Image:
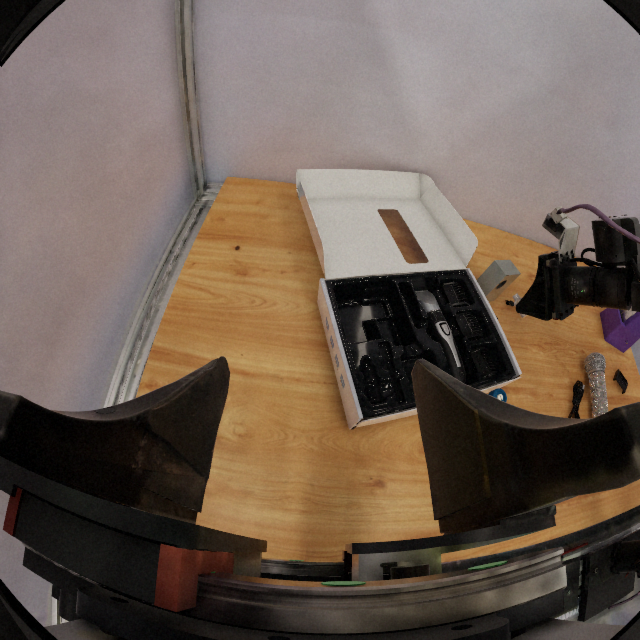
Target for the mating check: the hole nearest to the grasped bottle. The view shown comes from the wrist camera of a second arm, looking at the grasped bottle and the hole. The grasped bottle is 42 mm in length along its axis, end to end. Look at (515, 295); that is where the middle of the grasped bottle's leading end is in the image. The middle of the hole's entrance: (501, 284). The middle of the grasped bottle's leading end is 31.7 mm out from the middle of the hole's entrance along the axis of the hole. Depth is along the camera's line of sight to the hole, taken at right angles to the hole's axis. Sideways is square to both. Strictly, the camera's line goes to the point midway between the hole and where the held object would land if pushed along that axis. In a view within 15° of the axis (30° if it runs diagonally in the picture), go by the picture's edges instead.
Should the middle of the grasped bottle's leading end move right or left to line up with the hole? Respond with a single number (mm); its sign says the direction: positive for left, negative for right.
9.7
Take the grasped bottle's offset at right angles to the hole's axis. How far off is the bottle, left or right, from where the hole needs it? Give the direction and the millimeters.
9.7 mm right
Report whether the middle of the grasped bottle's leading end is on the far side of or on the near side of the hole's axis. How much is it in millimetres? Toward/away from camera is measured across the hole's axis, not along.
Unclear from this view: somewhere between 29.0 mm to the near side and 1.0 mm to the far side. I'd look again from closer, or from another side.
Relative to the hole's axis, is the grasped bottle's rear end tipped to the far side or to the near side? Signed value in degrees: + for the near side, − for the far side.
-4
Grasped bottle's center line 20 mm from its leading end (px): (520, 304)
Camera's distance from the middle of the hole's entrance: 60.8 cm
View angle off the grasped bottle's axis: 83°
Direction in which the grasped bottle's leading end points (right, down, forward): [-0.37, -0.86, 0.34]
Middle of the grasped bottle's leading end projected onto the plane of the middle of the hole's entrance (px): (504, 280)
